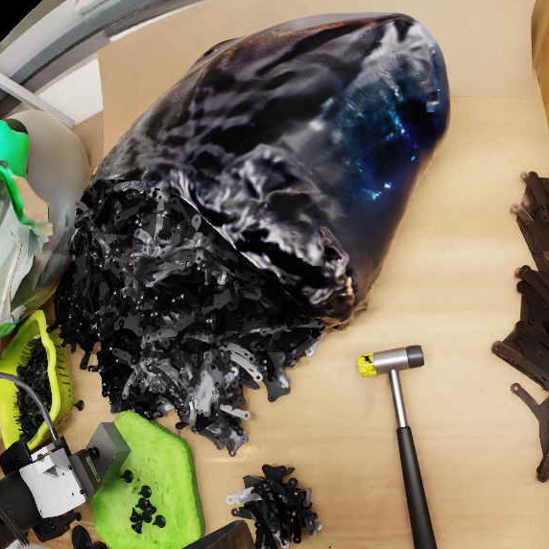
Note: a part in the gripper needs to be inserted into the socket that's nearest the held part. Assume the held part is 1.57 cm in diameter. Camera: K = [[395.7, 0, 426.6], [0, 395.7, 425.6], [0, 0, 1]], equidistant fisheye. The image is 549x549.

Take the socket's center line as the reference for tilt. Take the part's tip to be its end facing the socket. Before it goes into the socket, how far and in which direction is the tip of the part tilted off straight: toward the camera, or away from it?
12.3° away from the camera
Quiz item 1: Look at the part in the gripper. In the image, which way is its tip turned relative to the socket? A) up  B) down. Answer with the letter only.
A
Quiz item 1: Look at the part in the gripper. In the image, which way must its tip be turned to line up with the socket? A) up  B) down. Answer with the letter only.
B
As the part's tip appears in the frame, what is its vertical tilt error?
Tip tilted up
